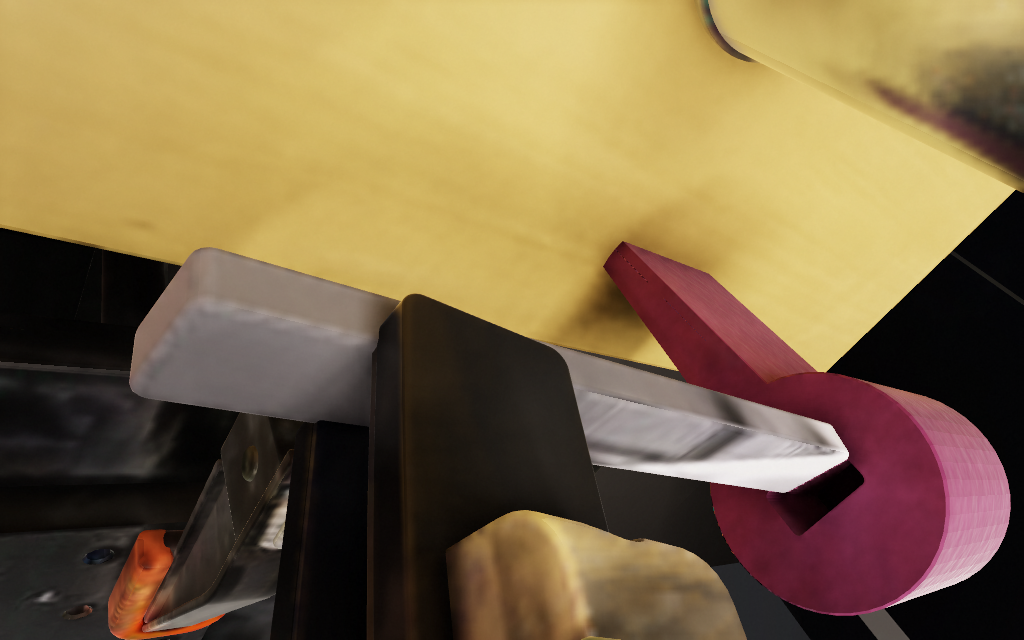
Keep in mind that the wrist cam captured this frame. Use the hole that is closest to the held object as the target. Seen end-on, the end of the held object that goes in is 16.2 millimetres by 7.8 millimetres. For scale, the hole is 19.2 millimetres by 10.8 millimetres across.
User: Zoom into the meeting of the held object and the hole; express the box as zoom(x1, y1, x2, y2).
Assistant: zoom(630, 330, 920, 620)
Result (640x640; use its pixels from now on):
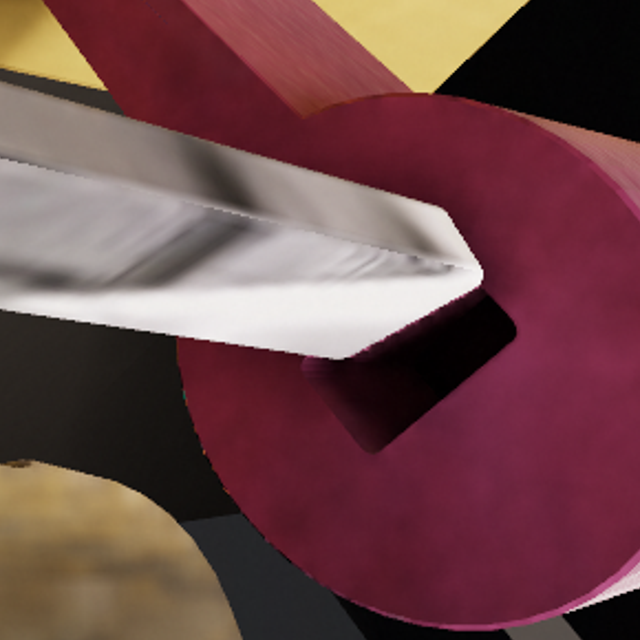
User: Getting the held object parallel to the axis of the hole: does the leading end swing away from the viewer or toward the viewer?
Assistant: away
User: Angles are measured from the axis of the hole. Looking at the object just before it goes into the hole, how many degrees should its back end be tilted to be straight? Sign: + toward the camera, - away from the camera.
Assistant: +2°
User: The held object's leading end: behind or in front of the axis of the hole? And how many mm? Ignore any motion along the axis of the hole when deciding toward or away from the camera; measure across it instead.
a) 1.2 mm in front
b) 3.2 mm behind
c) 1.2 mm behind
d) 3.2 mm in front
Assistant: a
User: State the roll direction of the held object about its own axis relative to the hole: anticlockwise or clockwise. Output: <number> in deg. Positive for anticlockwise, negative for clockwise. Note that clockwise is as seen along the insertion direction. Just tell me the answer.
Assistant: -10
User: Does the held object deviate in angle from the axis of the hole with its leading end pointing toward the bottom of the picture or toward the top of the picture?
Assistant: down
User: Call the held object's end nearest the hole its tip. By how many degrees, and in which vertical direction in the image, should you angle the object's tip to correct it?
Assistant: 5° up
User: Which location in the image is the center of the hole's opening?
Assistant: (403, 349)
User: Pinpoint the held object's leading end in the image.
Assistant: (399, 284)
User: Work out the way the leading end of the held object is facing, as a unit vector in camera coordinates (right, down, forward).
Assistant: [0.76, 0.24, 0.61]
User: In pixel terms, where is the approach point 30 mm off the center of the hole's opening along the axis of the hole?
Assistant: (240, 352)
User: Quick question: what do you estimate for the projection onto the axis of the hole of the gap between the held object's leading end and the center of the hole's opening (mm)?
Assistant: 2.5
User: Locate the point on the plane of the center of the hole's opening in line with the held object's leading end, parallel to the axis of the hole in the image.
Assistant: (411, 285)
